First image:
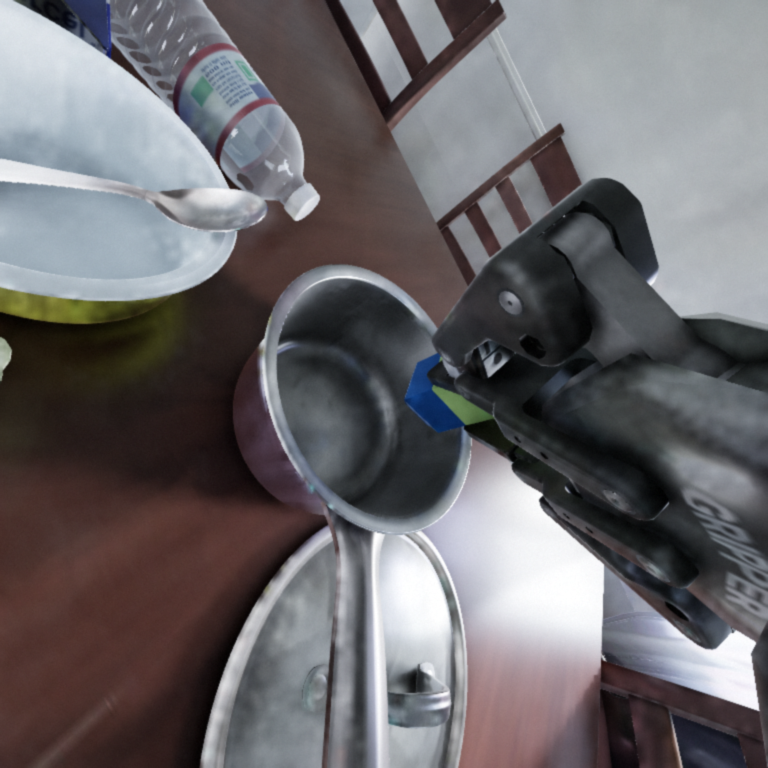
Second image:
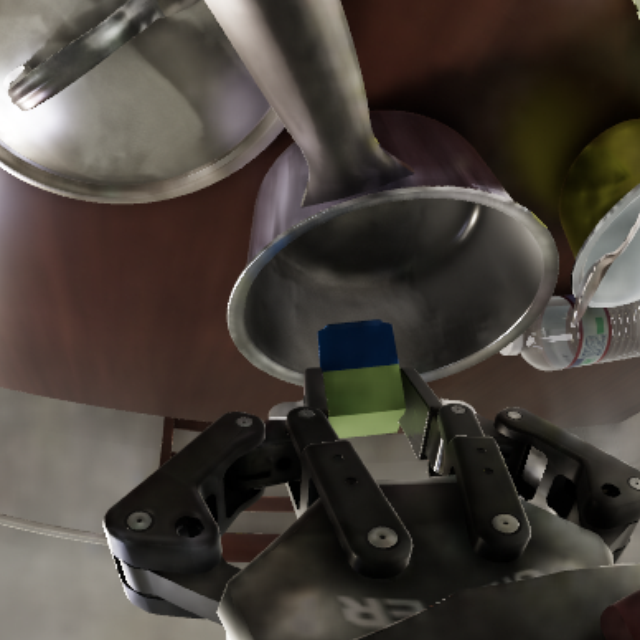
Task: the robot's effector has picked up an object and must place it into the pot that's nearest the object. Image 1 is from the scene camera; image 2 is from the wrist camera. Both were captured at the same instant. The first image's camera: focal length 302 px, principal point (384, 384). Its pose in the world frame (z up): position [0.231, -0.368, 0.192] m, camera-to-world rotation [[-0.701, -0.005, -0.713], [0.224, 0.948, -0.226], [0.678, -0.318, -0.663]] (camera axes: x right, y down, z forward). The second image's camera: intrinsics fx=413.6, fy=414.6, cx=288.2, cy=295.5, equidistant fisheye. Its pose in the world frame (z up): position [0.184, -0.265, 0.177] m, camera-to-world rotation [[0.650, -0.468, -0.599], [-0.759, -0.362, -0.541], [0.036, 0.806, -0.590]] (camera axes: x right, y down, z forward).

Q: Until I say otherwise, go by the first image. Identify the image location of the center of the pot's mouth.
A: (393, 386)
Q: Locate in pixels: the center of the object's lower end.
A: (421, 399)
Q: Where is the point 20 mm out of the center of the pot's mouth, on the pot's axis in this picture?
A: (419, 374)
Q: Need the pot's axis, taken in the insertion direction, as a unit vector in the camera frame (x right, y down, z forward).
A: [-0.68, 0.32, 0.66]
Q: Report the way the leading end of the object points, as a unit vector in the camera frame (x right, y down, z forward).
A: [-0.69, 0.32, 0.65]
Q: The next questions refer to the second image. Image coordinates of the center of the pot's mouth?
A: (399, 319)
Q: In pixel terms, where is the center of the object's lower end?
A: (353, 336)
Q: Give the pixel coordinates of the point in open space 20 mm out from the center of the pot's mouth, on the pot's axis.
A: (407, 358)
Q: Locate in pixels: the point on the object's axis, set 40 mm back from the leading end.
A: (363, 419)
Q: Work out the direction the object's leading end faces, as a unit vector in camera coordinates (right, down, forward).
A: [-0.03, -0.81, 0.58]
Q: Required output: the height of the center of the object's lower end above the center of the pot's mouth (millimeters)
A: 2.3 mm
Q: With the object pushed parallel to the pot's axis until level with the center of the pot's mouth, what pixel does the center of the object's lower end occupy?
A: (353, 331)
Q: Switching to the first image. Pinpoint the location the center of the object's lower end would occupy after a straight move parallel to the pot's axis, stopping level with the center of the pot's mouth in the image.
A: (418, 400)
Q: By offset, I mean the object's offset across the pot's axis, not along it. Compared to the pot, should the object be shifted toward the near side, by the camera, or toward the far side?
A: Toward the near side, 17.8 mm.
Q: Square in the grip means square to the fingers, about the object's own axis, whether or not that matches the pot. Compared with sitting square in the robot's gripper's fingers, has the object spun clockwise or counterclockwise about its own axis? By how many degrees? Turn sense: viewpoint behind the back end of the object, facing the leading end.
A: counterclockwise, 9°
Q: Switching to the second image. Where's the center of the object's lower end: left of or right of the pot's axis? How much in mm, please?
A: left, 22.1 mm
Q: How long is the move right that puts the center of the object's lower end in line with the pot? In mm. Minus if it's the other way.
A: 22.1
